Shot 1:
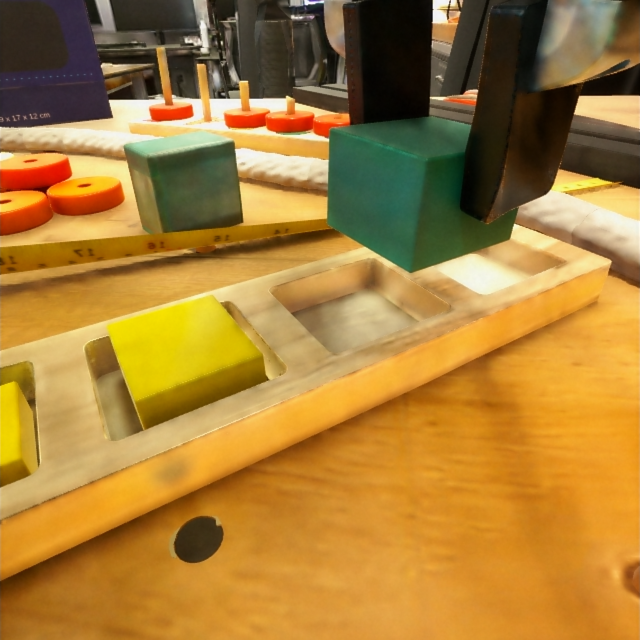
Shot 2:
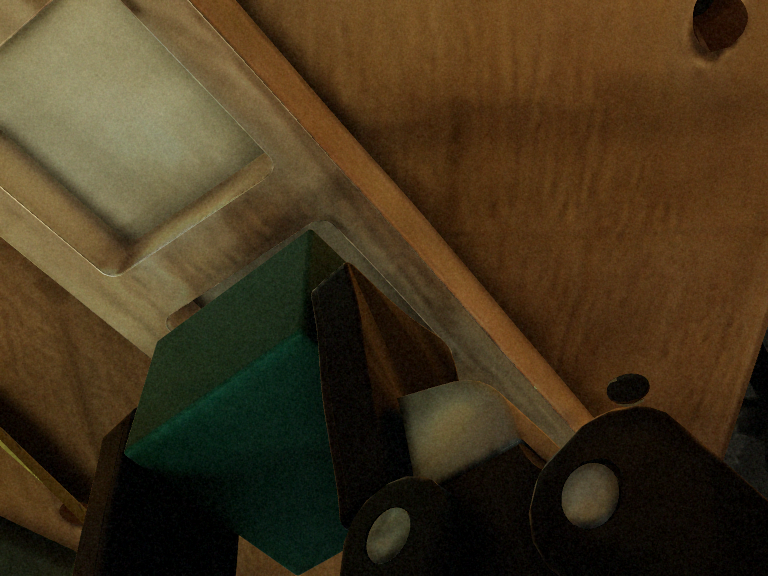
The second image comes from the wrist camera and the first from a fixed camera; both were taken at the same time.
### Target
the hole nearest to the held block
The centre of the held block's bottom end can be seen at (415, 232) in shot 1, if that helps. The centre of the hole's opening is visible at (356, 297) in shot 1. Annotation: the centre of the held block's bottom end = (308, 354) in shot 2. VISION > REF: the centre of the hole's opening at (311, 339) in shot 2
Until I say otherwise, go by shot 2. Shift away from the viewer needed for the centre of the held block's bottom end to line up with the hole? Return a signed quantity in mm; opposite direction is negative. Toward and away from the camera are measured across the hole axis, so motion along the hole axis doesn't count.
14.7
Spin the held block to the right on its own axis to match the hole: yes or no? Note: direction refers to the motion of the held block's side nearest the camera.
yes
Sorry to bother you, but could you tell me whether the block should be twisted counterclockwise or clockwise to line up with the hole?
Clockwise
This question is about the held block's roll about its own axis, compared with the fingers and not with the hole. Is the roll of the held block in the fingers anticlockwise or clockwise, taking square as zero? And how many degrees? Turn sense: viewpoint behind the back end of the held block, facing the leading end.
anticlockwise, 1°
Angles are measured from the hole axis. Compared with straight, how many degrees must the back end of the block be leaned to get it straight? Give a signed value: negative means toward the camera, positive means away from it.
+2°
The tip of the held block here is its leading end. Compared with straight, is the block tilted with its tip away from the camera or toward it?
It's tilted with its tip away from the camera.
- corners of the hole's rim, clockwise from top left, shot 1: (265, 288), (372, 256), (455, 308), (332, 356)
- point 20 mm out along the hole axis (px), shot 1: (358, 232)
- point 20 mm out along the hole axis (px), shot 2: (305, 418)
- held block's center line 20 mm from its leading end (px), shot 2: (299, 447)
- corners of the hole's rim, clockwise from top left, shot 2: (159, 321), (325, 213), (457, 356), (300, 441)
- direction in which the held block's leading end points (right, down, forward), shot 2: [-0.01, -0.57, 0.82]
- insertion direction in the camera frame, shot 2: [-0.01, -0.61, 0.80]
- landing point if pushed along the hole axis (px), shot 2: (314, 275)
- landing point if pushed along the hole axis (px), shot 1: (408, 302)
